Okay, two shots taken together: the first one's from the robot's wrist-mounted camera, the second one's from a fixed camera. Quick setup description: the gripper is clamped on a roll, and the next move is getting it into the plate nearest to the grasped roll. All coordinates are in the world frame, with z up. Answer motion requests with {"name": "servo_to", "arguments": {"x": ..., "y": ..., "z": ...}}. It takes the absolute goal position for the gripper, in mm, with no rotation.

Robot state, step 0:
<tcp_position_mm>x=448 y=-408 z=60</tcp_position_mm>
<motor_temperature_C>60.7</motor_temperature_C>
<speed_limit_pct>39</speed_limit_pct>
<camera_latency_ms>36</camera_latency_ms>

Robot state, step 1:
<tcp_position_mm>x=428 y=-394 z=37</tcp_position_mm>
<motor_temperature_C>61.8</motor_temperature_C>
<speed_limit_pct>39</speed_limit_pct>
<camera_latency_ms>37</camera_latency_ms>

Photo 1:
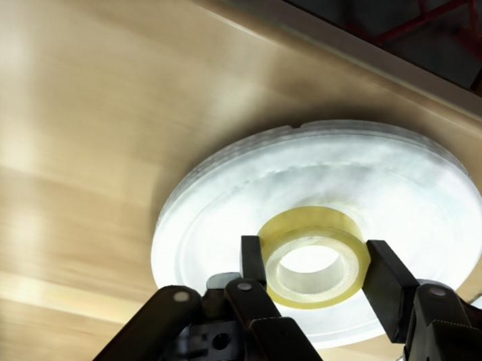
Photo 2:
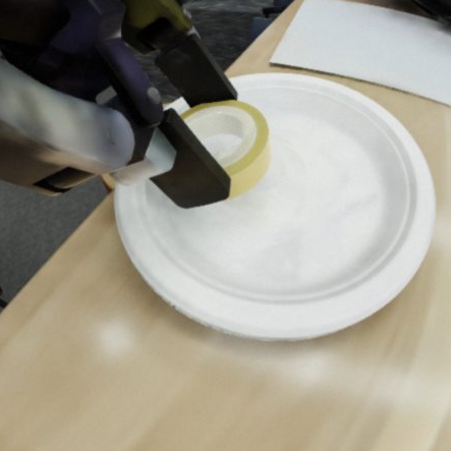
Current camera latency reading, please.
37 ms
